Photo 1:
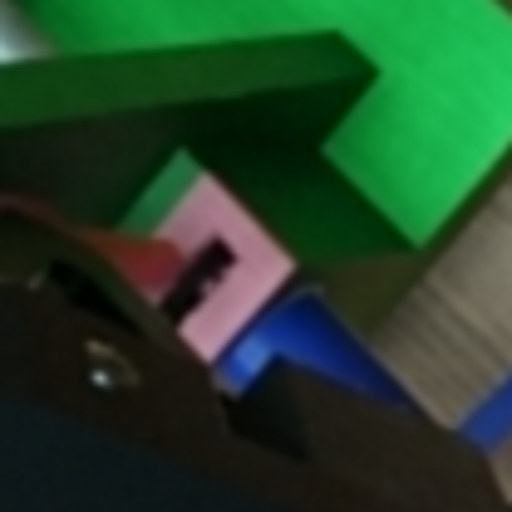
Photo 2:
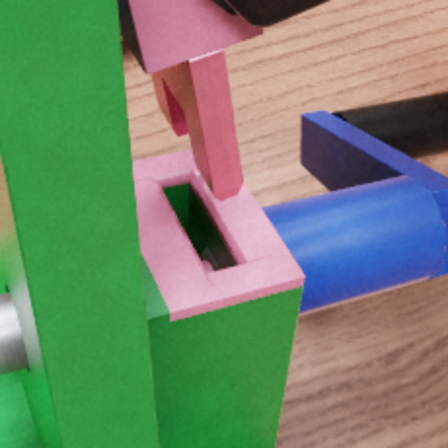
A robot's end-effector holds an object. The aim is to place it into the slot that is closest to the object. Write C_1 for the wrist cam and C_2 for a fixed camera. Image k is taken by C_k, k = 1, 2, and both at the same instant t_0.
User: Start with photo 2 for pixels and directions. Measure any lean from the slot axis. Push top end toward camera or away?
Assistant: away
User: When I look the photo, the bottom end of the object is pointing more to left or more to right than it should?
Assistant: right
